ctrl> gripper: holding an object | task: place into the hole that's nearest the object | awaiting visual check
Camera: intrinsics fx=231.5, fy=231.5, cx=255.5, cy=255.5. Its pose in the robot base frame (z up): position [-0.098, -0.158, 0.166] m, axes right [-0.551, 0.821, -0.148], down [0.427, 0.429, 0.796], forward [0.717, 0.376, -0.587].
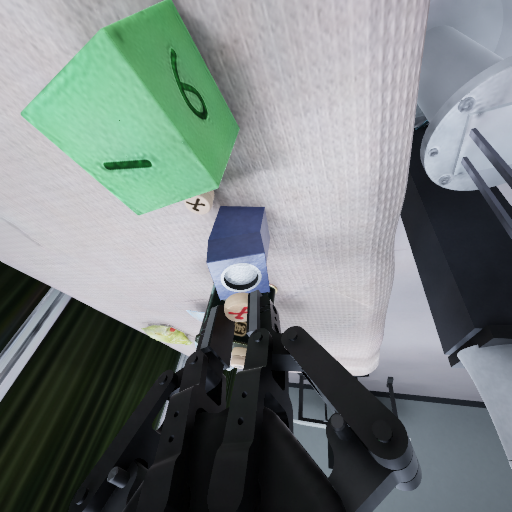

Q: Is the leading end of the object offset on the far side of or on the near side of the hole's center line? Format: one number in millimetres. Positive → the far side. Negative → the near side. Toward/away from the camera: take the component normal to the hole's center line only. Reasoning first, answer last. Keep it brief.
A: Leading end at (241, 301), hole at (241, 278)
Gap along the axis ≈ 27.1 mm
Pushed straight in, it lands at (239, 275)
Its miss has a component of 3.0 px to the near side
Scale that way ≈ 0.86 px/mm
Offset = 3.0 / 0.86 = 3.5 mm
Answer: -3.5
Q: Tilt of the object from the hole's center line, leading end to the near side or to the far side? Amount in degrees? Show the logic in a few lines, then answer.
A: Leading end at (241, 301)
10 mm back along its center line: (242, 313)
If it were straight, that would be at (242, 313)
The difference has a component of 0.5 px to the far side
At about 0.87 px/mm, that's 0.5 / 0.87 = 0.6 mm
Its tail end leans asin(0.6 / 10) = 3° that way, so its leading end points to the near side
Answer: 3° to the near side
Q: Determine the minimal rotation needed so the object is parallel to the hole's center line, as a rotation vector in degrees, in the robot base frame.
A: [1, -3, 1]
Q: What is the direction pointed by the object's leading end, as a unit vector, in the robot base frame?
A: [0.29, -0.11, -0.95]
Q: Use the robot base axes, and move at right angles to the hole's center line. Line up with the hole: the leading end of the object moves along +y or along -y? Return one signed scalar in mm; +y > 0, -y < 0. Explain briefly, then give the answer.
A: Move right ≈ 1.6 mm, along [-0.53, 0.81, -0.26]
Move to the far side ≈ 3.5 mm, along [0.78, 0.58, 0.23]
y: 1.6 × 0.81 + 3.5 × 0.58 = 3.3 mm
Answer: 3.3
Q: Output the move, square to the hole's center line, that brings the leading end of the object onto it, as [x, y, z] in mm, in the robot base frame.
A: [1.8, 3.3, 0.4]
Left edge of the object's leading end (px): (224, 303)
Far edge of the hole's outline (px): (242, 290)
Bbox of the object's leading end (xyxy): [224, 291, 257, 311]
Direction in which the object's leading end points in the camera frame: [-0.11, -0.68, 0.73]
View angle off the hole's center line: 45°
